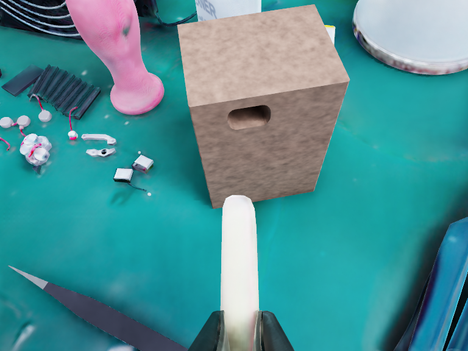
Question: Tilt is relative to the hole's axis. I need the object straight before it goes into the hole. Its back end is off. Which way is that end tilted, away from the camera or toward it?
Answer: Away from the camera.
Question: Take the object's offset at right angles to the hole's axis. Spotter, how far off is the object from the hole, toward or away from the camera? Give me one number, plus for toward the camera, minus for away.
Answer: -1 mm
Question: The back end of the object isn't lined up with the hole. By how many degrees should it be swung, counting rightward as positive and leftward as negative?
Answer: +11.3°
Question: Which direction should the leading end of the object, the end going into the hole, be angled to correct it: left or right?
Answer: left
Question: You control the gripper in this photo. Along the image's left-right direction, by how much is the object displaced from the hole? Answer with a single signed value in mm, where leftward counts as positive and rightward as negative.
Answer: +9 mm
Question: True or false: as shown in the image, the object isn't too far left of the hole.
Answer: False
